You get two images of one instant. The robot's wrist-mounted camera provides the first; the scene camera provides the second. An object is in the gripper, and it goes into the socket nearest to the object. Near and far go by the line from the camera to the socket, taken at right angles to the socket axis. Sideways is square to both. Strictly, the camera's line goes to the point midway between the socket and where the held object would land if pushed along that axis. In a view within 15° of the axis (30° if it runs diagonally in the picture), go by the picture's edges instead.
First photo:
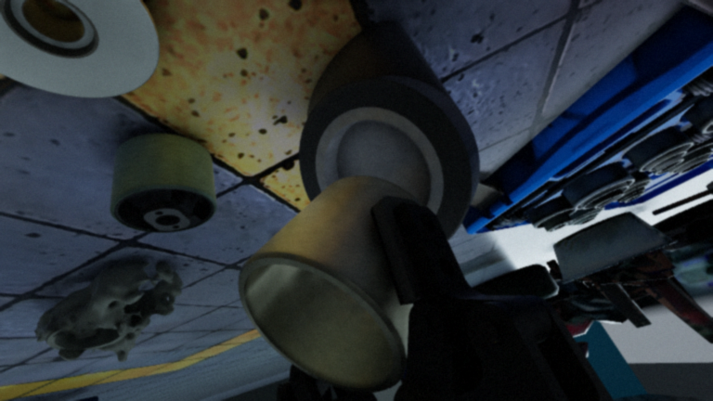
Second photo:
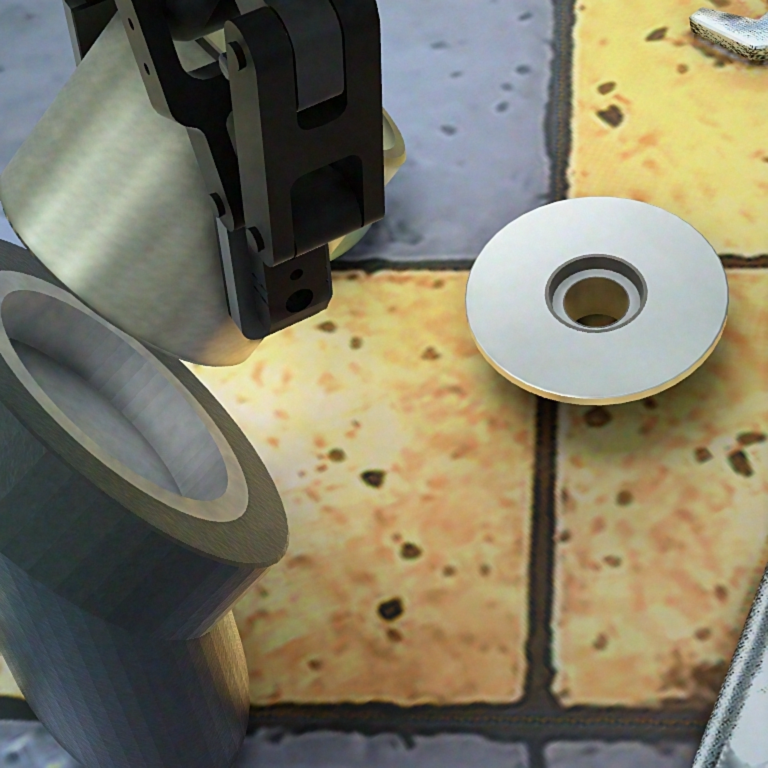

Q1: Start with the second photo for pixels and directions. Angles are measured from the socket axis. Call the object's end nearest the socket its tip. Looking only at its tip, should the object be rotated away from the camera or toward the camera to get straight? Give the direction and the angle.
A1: Toward the camera, 5°
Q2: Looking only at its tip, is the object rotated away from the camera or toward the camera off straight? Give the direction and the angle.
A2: Away from the camera, 5°
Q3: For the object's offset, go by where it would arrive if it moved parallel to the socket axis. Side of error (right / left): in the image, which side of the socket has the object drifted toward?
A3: Left
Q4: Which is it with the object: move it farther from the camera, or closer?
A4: Move it farther from the camera, 14.0 mm.
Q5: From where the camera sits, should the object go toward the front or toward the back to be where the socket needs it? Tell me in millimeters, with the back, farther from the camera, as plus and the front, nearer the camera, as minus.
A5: +14.0 mm
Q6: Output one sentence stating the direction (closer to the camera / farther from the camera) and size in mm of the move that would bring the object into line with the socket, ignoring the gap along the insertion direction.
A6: Move it 14.0 mm farther from the camera.
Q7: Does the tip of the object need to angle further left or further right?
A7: Further left
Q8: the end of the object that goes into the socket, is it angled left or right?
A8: right
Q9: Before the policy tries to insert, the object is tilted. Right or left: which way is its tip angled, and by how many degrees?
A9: Right, 5 degrees
